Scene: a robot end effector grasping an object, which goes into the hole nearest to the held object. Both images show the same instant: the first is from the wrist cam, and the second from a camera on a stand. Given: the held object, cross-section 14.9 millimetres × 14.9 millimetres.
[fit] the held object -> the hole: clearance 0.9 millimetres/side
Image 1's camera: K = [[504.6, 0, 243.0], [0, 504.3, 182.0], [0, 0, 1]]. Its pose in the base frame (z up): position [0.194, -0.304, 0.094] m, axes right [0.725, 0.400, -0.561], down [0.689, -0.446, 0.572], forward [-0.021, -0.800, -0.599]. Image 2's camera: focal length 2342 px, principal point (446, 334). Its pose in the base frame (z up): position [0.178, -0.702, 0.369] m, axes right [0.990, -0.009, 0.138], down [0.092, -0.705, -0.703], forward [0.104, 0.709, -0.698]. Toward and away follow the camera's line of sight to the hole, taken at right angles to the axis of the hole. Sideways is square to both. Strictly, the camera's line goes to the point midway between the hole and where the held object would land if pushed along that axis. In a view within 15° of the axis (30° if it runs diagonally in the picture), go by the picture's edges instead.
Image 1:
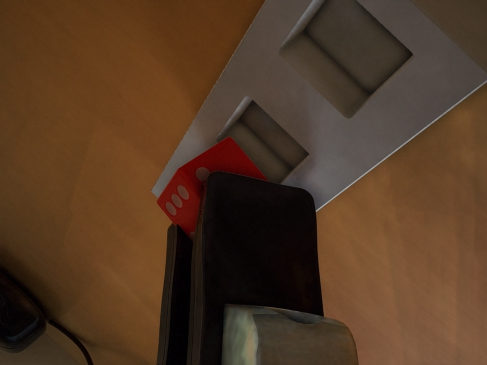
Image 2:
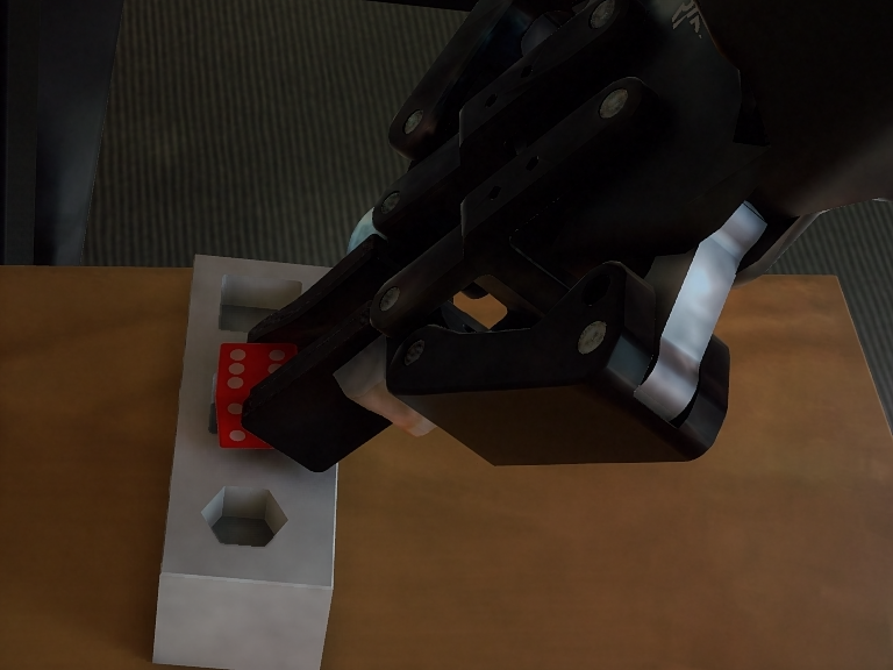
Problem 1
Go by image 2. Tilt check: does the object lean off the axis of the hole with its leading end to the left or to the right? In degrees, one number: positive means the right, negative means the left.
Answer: 7.2
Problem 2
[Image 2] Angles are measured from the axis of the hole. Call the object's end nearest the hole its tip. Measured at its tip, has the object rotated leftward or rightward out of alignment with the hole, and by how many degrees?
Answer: Rightward, 7.2°
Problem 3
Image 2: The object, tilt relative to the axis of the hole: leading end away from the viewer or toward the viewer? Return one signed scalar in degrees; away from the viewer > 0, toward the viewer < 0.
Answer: -0.2
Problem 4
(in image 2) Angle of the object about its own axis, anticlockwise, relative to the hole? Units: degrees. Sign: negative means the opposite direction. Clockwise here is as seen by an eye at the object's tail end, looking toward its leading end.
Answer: -0.3
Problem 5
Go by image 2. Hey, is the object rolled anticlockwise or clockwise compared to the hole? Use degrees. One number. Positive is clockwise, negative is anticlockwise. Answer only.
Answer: 0.3
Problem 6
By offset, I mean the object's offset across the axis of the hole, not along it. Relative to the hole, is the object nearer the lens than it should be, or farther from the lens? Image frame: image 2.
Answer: Nearer
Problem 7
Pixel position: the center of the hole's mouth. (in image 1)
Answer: (259, 147)
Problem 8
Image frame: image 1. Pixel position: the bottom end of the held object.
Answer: (239, 179)
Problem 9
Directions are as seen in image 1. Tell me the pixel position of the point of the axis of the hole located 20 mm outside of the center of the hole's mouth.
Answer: (198, 207)
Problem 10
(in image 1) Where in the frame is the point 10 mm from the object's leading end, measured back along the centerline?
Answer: (206, 203)
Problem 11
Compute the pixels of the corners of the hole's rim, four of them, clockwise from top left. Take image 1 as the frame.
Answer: (246, 94), (311, 155), (271, 193), (214, 139)
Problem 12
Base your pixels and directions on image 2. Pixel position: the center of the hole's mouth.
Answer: (253, 406)
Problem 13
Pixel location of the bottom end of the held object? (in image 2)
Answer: (259, 422)
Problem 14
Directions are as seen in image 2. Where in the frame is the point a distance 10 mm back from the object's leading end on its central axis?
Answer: (257, 386)
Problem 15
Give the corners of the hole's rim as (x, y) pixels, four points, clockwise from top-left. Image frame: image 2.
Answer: (213, 372), (296, 379), (293, 440), (208, 433)
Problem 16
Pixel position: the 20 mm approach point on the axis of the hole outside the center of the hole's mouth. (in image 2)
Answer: (261, 335)
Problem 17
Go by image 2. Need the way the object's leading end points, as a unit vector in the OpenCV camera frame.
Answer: [-0.01, 0.71, 0.70]
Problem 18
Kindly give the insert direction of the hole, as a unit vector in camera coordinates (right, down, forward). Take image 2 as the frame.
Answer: [-0.14, 0.70, 0.70]
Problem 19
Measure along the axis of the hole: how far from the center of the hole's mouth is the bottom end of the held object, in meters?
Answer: 0.0036 m
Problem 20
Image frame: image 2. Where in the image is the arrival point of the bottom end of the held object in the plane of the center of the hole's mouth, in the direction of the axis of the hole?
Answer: (258, 434)
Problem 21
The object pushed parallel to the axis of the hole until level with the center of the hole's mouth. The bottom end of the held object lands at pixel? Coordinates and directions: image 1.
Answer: (249, 169)
